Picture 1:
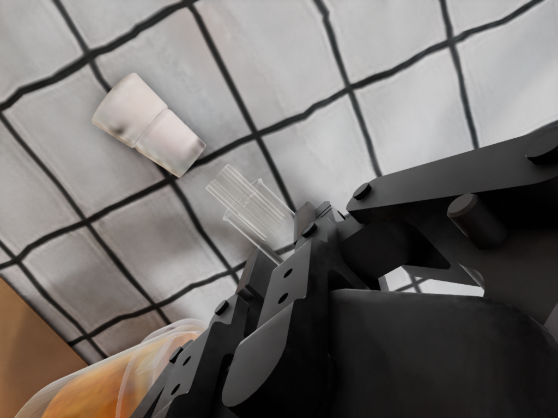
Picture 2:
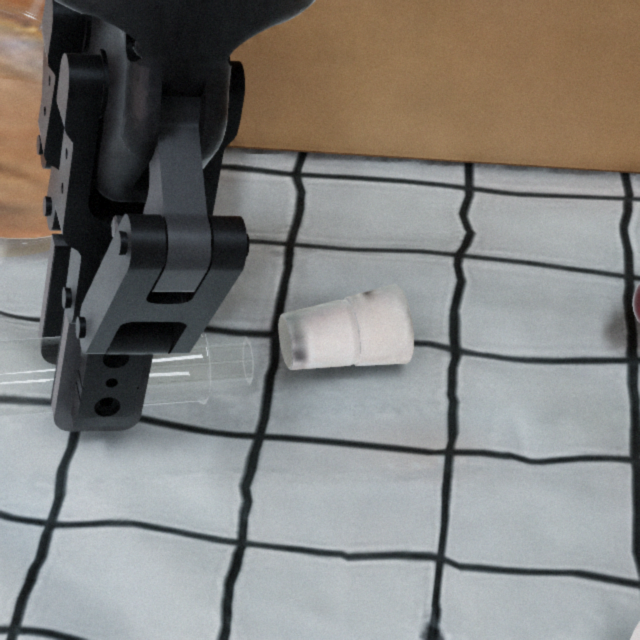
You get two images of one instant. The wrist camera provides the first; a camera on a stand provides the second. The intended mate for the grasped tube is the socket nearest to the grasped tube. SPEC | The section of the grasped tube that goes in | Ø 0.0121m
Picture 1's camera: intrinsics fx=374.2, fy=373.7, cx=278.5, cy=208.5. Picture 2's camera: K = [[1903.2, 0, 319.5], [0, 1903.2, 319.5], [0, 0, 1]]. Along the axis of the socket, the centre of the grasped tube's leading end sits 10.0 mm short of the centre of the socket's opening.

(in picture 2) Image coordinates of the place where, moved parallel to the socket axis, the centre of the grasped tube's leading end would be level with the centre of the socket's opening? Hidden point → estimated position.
[285, 354]
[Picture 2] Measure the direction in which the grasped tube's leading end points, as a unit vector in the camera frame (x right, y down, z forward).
[0.96, -0.07, 0.26]
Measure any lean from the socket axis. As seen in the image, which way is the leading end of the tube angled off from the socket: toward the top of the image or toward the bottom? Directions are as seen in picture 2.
bottom
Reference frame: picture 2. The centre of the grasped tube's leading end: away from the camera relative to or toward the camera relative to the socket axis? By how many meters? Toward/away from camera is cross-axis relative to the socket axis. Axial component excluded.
away, 0.0028 m
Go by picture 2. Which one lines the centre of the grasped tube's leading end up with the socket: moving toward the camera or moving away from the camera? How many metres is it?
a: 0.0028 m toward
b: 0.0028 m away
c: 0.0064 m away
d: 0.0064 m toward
a
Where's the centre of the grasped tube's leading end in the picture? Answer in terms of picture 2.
[248, 360]
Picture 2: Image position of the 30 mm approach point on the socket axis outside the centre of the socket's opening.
[173, 359]
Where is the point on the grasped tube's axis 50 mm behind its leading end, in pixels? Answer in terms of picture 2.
[56, 374]
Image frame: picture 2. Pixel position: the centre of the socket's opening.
[285, 342]
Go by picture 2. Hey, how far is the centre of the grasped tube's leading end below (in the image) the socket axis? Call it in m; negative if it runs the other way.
0.0033
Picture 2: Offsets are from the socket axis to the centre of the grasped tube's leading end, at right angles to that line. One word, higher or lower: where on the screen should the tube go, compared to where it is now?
higher
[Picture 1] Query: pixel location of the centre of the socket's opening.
[193, 161]
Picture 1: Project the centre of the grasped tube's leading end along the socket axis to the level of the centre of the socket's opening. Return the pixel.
[195, 158]
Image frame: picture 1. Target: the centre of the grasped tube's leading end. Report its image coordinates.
[217, 176]
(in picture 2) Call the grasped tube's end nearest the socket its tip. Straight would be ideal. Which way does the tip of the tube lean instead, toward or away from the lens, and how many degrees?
Away from the lens, 2°
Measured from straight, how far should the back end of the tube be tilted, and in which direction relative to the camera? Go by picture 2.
2°, away from the camera
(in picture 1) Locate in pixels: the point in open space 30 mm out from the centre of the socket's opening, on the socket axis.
[257, 214]
